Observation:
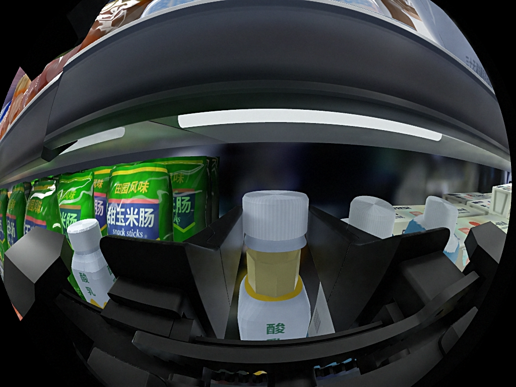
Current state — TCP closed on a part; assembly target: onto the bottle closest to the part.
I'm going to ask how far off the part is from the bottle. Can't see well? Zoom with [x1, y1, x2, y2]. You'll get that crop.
[210, 190, 330, 310]
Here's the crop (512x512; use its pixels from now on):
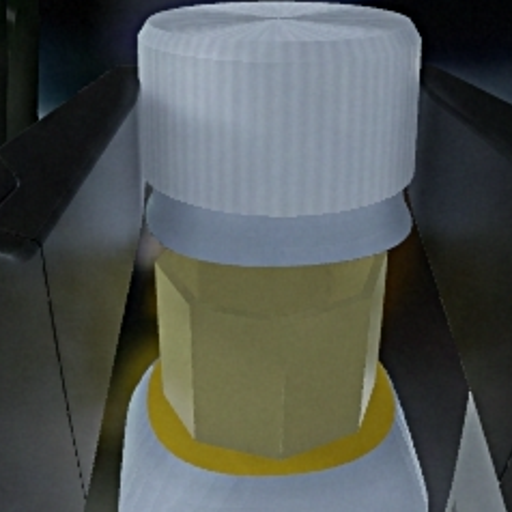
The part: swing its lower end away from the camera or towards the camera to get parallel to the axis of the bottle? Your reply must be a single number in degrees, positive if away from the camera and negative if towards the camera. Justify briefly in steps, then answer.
If it were straight, the part would be seen about 64° from end-on
It's seen about 68° from end-on
Its top leans 68 - 64 = 4° away from the camera, so its lower end points towards the camera
Final answer: 4
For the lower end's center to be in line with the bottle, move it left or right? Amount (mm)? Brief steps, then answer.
Lower end at x=277, y=208, bottle at x=272, y=258
Gap along the axis ≈ 5.0 mm
Pushed straight on, it lands at x=276, y=239
Its miss has a component of 3.6 px right
Scale that way ≈ 7.31 px/mm
Offset = 3.6 / 7.31 = 0.5 mm
Final answer: 0.5 mm left
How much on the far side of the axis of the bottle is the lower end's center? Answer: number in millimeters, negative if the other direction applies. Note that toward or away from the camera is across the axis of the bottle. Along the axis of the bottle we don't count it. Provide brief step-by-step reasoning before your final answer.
Lower end at x=277, y=208, bottle at x=272, y=258
Gap along the axis ≈ 5.0 mm
Pushed straight on, it lands at x=276, y=239
Its miss has a component of 18.8 px away from the camera
Scale that way ≈ 3.52 px/mm
Offset = 18.8 / 3.52 = 5.3 mm
Final answer: 5.3
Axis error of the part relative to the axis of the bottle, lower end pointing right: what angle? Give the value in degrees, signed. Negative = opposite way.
0
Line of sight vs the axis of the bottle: 60°
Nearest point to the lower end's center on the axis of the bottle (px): x=273, y=226
